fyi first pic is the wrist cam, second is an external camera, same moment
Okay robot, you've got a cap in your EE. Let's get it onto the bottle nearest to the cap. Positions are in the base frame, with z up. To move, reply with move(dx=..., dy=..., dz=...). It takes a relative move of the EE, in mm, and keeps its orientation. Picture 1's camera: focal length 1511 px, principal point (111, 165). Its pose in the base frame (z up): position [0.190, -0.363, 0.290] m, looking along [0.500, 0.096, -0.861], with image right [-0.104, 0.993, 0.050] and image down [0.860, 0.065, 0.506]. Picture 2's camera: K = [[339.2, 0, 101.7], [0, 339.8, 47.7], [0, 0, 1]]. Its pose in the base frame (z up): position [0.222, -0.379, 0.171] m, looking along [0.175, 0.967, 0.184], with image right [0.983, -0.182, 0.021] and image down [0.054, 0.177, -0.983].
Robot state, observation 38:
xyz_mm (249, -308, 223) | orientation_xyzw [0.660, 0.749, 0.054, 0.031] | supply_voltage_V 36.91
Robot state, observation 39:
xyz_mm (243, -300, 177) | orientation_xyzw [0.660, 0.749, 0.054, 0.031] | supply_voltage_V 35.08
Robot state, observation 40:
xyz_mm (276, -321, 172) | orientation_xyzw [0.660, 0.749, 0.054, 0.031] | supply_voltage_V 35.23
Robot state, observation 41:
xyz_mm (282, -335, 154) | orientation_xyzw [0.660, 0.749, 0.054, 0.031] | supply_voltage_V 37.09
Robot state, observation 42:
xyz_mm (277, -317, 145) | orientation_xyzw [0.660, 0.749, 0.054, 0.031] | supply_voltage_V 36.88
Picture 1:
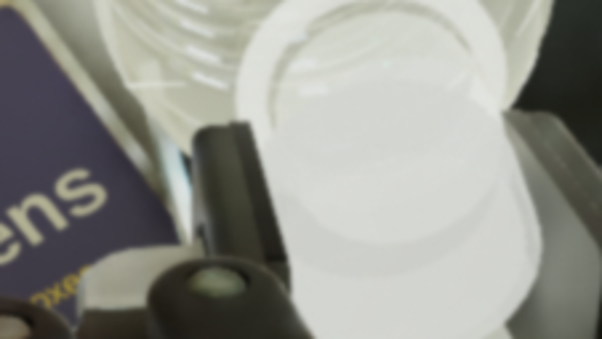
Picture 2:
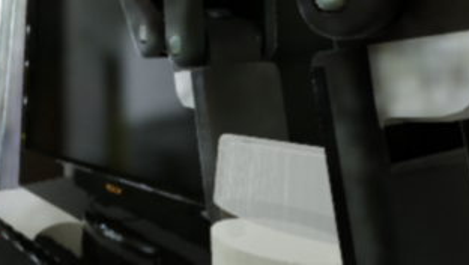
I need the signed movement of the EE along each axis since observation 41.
(-5, 18, -9)

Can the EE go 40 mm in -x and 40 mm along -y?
move(dx=-40, dy=-40, dz=0)

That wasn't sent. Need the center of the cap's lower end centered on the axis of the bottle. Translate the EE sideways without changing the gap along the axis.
move(dx=-2, dy=2, dz=0)
